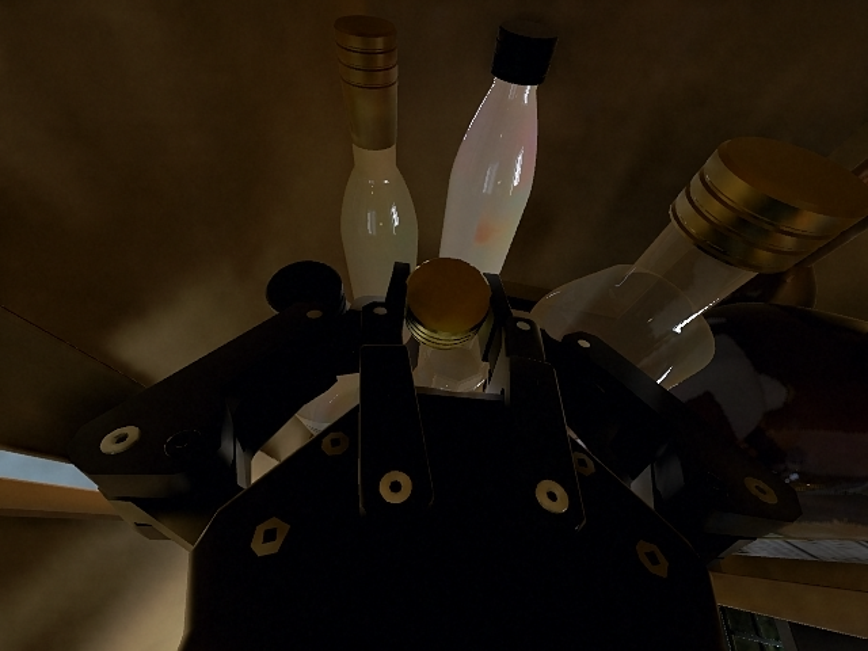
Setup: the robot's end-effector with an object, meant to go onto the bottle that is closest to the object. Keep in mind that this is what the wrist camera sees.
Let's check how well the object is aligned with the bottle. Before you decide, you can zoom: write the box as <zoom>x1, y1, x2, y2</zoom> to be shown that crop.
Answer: <zoom>350, 220, 560, 430</zoom>
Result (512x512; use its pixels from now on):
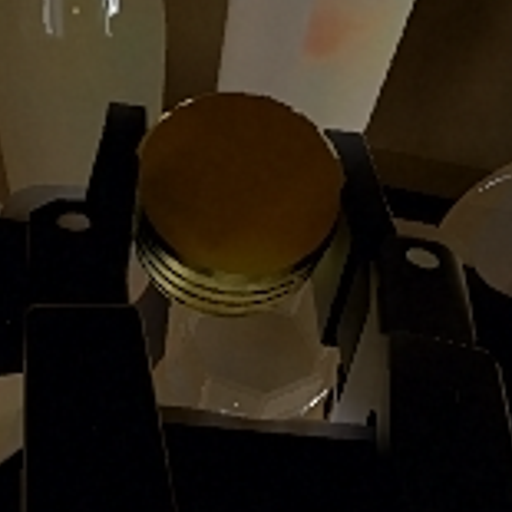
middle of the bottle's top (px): [260, 321]
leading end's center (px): [227, 226]
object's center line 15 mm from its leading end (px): [238, 187]
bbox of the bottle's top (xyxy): [168, 245, 352, 409]
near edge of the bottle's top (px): [242, 406]
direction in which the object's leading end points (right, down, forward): [-0.09, 0.38, 0.92]
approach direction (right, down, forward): [-0.09, 0.55, 0.83]
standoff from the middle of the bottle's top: 0.65 cm
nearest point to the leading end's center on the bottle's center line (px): [266, 303]
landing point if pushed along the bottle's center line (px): [223, 247]
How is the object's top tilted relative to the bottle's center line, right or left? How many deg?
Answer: right, 3 degrees
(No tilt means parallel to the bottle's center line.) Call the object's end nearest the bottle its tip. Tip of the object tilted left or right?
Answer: Left
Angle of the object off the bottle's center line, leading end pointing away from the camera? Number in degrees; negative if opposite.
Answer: 11
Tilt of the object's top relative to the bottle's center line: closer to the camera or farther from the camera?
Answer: closer
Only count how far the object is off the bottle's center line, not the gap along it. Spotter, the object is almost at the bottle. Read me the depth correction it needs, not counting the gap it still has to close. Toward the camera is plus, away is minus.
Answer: +13.5 mm
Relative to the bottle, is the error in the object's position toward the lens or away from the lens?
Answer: Away from the lens
